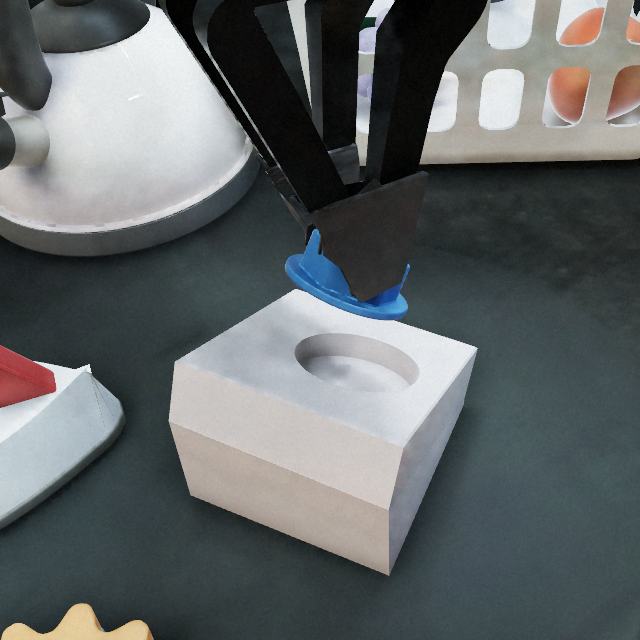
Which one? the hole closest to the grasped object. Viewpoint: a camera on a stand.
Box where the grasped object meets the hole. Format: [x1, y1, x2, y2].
[170, 160, 450, 440]
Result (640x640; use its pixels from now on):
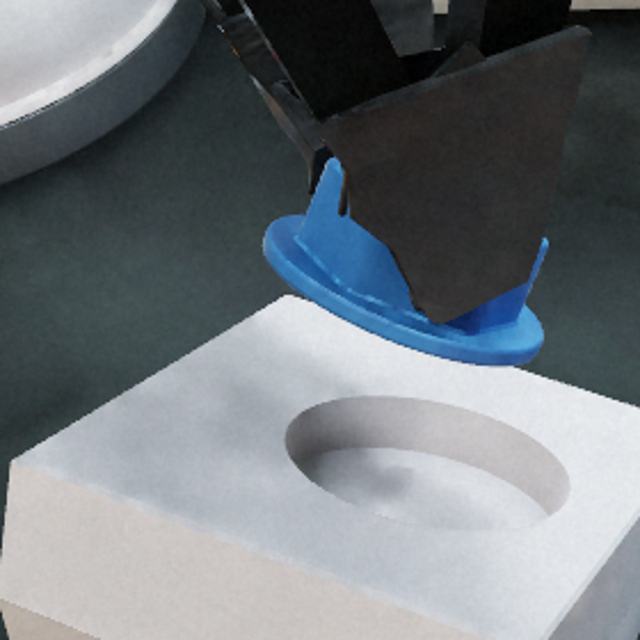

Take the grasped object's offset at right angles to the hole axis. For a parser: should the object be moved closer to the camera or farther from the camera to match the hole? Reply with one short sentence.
It should be moved farther from the camera.

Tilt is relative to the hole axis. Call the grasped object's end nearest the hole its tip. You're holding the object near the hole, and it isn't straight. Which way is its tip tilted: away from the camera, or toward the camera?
toward

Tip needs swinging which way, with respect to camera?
Away from the camera.

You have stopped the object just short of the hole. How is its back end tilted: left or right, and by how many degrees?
Right, 11°

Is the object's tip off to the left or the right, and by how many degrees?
The left, 11°
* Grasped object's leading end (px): (399, 297)
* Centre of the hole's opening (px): (427, 458)
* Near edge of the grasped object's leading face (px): (390, 343)
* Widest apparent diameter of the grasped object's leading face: 297 px
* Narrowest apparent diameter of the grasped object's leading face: 87 px
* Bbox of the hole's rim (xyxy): [285, 395, 570, 530]
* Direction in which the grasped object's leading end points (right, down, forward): [-0.36, 0.87, 0.33]
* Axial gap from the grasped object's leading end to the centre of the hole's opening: 21 mm
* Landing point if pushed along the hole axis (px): (368, 461)
